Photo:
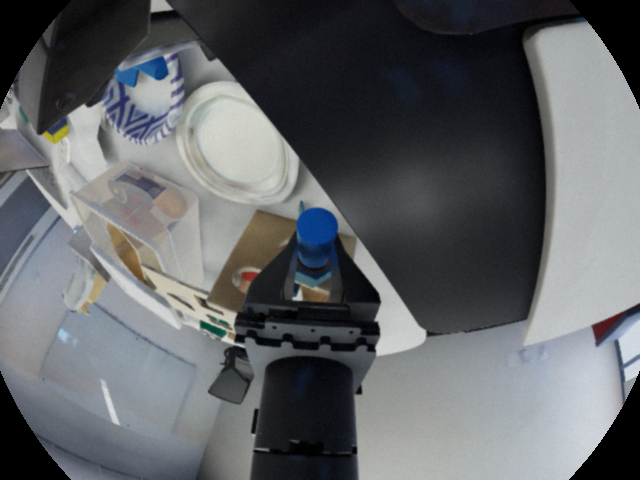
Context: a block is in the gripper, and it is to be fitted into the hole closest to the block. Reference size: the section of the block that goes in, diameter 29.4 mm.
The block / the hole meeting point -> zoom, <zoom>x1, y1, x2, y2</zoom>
<zoom>250, 190, 370, 310</zoom>
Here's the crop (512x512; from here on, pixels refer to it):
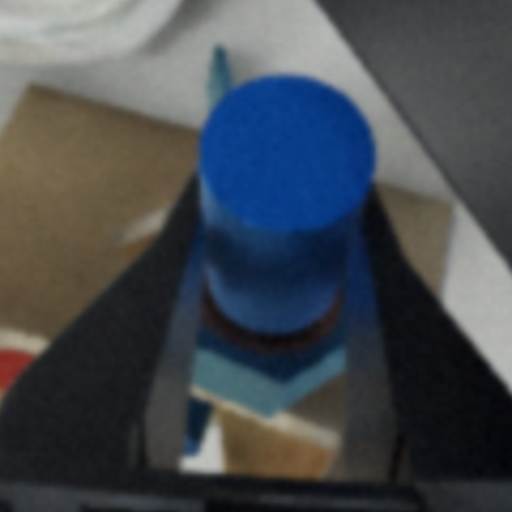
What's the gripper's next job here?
Tilt the block's back end 5° right and 18° away from the camera, pivoting on its leading end. Move the block 0.7 mm left and 1.8 mm away from the camera. Then guide it straight in.
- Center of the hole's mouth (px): (265, 285)
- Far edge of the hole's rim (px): (283, 235)
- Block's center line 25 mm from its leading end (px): (279, 228)
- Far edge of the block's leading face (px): (294, 211)
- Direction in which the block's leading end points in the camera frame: [-0.06, 0.38, 0.92]
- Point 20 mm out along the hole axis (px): (284, 232)
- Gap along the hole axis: 8.7 mm
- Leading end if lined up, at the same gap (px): (273, 263)
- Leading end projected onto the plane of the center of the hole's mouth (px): (266, 292)
